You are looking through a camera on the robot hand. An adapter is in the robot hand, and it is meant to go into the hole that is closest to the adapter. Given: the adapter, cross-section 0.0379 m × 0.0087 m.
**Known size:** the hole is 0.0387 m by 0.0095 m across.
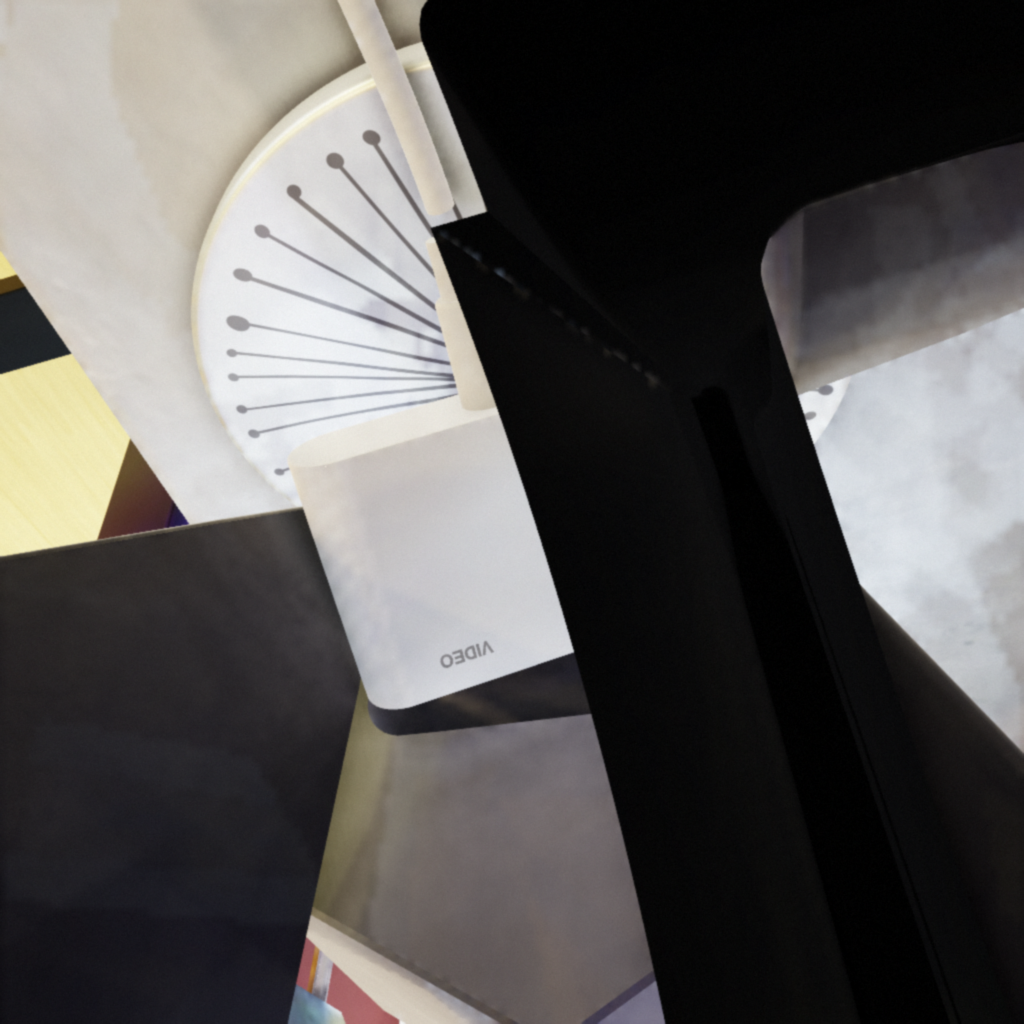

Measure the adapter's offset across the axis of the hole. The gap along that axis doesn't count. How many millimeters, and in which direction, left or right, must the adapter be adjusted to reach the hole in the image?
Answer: 2 mm, left
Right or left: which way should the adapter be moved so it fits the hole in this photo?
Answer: left
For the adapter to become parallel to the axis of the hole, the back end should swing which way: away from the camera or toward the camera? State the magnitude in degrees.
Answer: Toward, 22°
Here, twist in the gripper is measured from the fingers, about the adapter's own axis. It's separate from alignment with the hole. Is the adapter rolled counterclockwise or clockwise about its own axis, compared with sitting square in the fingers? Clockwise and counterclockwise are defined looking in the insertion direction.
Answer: Counterclockwise
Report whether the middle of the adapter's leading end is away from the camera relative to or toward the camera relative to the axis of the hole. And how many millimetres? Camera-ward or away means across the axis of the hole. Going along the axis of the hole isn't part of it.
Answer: 0 mm
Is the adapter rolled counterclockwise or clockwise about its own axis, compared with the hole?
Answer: Counterclockwise
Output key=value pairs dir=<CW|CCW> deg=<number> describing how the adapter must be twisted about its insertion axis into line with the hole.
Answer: dir=CW deg=19
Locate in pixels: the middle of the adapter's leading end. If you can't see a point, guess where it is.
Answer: (547, 637)
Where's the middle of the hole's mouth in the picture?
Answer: (541, 680)
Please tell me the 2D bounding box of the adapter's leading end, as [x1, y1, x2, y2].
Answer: [367, 572, 718, 710]
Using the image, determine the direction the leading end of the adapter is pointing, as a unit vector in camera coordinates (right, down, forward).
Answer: [0.22, 0.88, 0.41]
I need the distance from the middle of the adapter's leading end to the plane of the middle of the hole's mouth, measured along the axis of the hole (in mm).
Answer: 7 mm
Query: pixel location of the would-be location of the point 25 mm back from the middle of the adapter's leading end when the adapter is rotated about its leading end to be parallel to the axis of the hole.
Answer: (492, 471)
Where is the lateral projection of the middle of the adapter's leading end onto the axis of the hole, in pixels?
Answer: (529, 645)
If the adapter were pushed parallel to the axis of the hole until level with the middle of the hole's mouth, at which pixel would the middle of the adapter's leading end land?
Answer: (558, 672)
